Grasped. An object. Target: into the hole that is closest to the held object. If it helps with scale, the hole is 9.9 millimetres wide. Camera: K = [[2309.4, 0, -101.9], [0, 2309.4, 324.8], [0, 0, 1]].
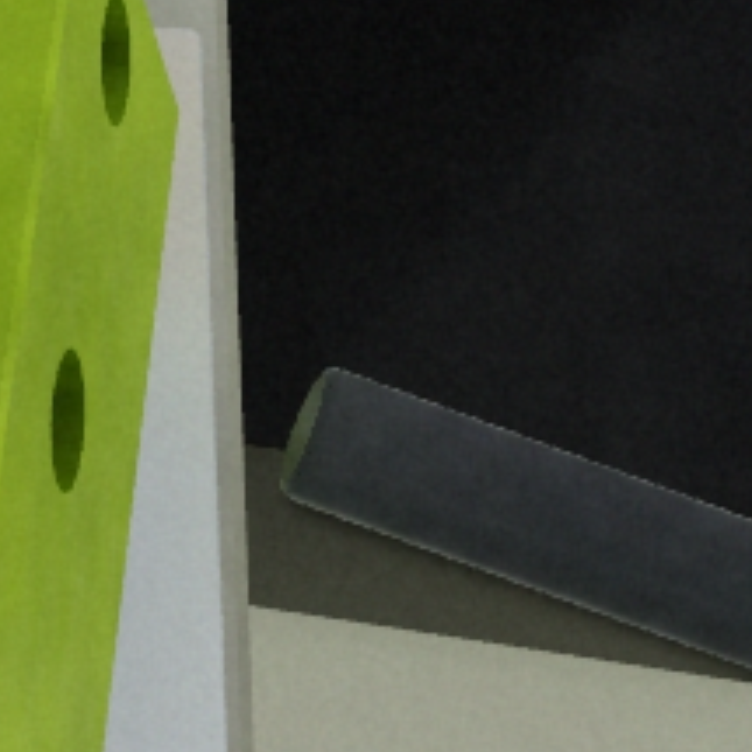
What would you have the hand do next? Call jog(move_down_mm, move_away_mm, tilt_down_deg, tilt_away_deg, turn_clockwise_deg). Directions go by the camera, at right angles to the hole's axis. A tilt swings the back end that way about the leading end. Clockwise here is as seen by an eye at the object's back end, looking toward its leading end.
jog(0.1, -0.2, -18, -18, 0)

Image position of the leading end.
(302, 429)

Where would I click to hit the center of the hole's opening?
(68, 420)

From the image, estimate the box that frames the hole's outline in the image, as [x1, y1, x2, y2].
[50, 348, 85, 493]

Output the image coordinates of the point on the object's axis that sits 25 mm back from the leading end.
(663, 561)

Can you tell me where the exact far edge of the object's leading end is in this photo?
(292, 422)

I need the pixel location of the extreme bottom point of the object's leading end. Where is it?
(278, 495)

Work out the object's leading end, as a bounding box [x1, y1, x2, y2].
[276, 363, 329, 495]

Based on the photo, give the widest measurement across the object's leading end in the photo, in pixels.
139 px

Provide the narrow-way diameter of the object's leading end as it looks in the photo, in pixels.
23 px

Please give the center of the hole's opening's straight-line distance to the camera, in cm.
15.6 cm

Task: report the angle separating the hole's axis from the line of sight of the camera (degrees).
77 deg

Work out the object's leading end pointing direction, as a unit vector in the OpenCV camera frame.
[-0.94, -0.34, 0.01]

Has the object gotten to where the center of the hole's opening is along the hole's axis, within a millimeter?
no

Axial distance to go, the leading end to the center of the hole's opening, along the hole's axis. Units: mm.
16 mm

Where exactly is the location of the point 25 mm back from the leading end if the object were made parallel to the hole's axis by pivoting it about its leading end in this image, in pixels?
(708, 445)

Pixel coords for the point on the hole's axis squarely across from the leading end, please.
(302, 430)
